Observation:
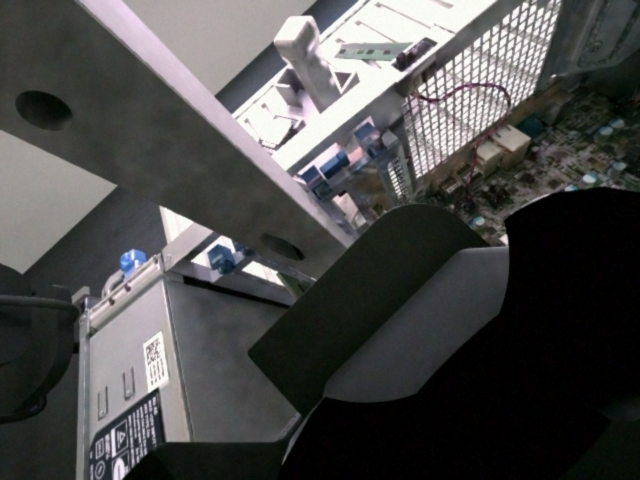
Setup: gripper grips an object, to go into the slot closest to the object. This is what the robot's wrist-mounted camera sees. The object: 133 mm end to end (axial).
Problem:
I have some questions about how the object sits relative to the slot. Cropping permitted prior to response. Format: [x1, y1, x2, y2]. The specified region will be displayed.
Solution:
[230, 210, 330, 310]
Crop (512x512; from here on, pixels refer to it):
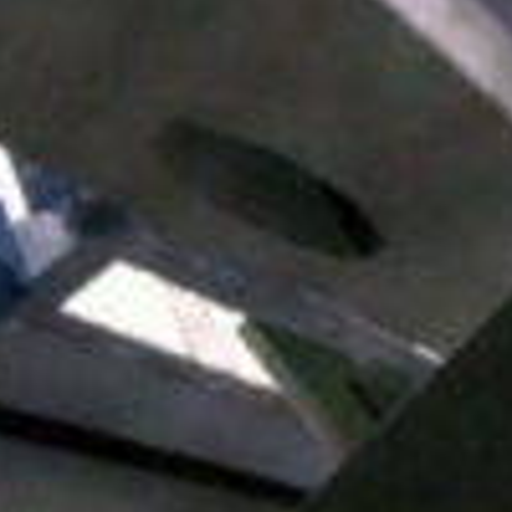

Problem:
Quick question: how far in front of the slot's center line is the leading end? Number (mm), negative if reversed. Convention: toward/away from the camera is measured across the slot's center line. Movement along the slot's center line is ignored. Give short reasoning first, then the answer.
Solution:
Leading end at (328, 352), slot at (280, 199)
Gap along the axis ≈ 10.0 mm
Pushed straight in, it lands at (284, 262)
Its miss has a component of 57.8 px away from the viewer
Scale that way ≈ 6.04 px/mm
Offset = 57.8 / 6.04 = 9.6 mm
=> -9.6

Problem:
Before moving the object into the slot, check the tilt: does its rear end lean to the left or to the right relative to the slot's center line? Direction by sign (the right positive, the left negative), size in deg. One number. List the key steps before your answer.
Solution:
Leading end at (328, 352)
10 mm back along its center line: (397, 436)
If it were straight, that would be at (376, 449)
The difference has a component of 25.0 px to the right
At about 12.22 px/mm, that's 25.0 / 12.22 = 2.0 mm
Its rear end leans asin(2.0 / 10) = 12° that way, so its leading end points to the left
=> 12

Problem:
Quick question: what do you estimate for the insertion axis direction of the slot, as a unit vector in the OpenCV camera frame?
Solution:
[-0.45, -0.73, 0.52]

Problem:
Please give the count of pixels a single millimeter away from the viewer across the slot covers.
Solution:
6.5

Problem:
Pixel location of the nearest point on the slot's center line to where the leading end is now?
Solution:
(328, 292)
